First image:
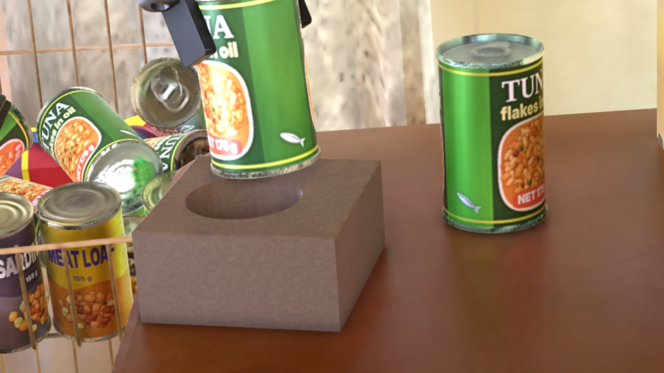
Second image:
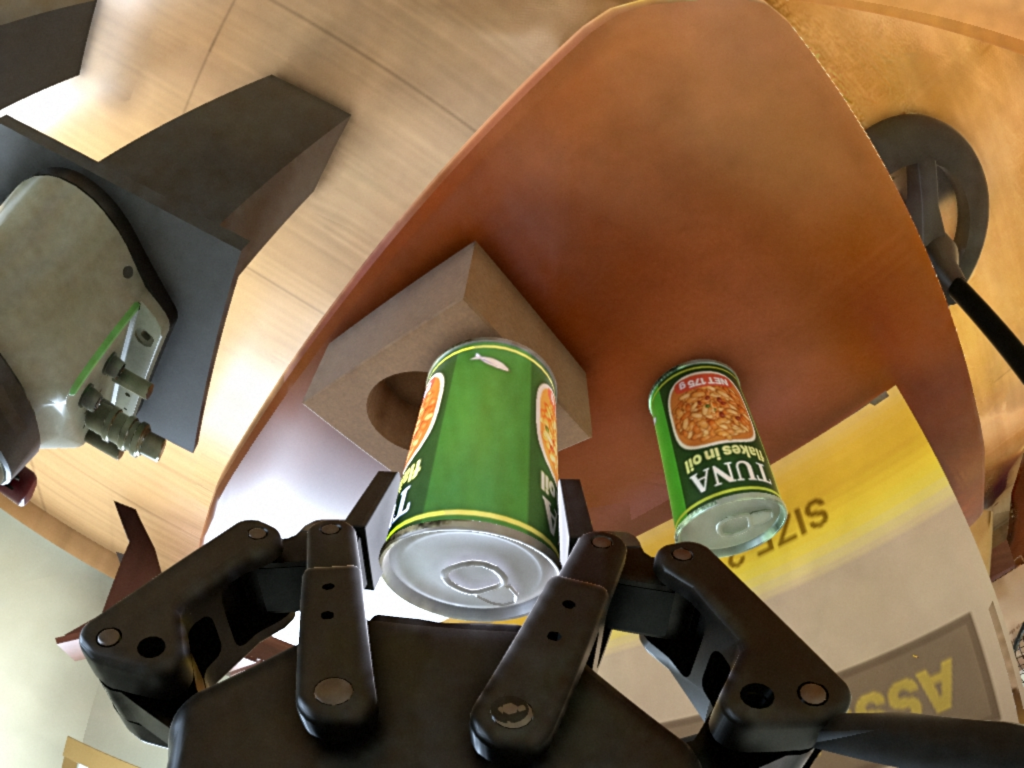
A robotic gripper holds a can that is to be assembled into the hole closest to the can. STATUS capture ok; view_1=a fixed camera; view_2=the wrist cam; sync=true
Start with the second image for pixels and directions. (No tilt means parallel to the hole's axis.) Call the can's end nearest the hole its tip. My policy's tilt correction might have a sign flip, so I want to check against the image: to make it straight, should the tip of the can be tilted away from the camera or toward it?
The tip should be tilted toward the camera.
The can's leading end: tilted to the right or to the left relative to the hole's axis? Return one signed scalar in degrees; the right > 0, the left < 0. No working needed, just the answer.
2
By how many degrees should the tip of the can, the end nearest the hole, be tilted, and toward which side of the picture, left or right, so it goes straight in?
2° to the left
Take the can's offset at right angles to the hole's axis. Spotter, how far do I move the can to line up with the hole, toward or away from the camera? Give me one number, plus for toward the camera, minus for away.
-25.7 mm
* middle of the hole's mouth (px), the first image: [243, 197]
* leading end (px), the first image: [266, 162]
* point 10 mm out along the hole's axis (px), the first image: [241, 177]
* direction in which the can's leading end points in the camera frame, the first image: [0.13, 0.95, 0.28]
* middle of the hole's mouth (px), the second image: [425, 416]
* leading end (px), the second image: [491, 391]
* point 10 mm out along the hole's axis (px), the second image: [421, 433]
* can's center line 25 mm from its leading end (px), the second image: [486, 433]
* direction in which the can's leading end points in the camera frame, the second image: [0.04, -0.61, 0.79]
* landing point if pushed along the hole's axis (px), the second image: [492, 385]
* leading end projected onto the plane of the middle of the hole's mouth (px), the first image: [266, 169]
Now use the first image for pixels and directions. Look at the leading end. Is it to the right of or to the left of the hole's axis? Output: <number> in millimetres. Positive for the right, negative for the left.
12.2
